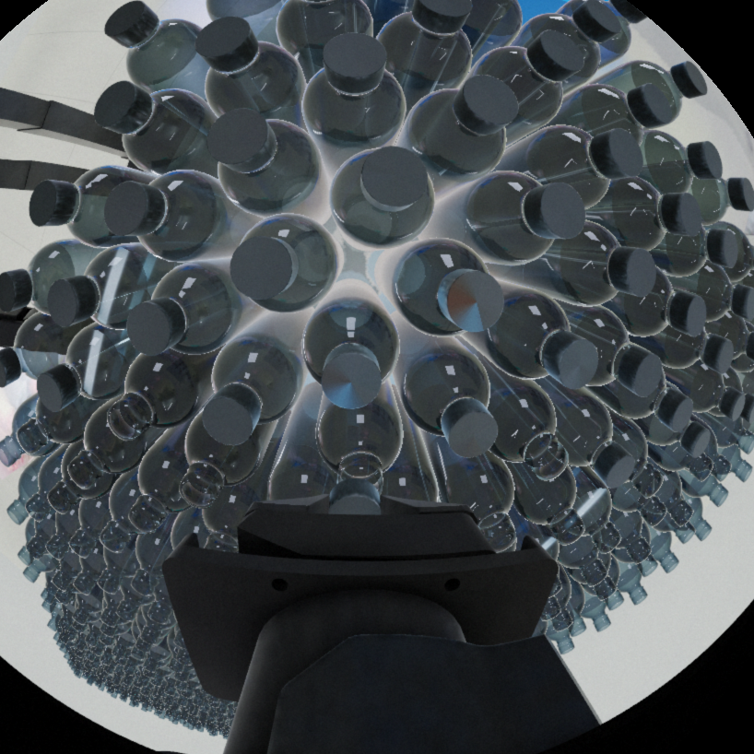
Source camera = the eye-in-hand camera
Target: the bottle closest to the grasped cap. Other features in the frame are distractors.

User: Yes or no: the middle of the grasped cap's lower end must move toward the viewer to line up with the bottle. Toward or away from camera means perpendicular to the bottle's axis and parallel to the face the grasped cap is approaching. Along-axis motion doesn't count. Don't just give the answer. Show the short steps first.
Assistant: Leading end at [354, 499], bottle at [361, 488]
Gap along the axis ≈ 4.9 mm
Pushed straight on, it lands at [354, 493]
Its miss has a component of 5.3 px away from the viewer
Scale that way ≈ 1.34 px/mm
Offset = 5.3 / 1.34 = 4.0 mm
Answer: Yes

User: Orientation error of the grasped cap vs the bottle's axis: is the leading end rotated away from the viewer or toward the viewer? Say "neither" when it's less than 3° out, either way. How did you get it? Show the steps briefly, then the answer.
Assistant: If it were straight, the grasped cap would be seen about 42° from end-on
It's seen about 35° from end-on
Its tail end leans 42 - 35 = 7° toward the viewer, so its leading end points away from the viewer
Answer: Away
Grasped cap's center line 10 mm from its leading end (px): [354, 510]
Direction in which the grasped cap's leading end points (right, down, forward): [0.03, -0.29, 0.96]
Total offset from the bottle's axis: 5.6 mm
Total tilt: 7°
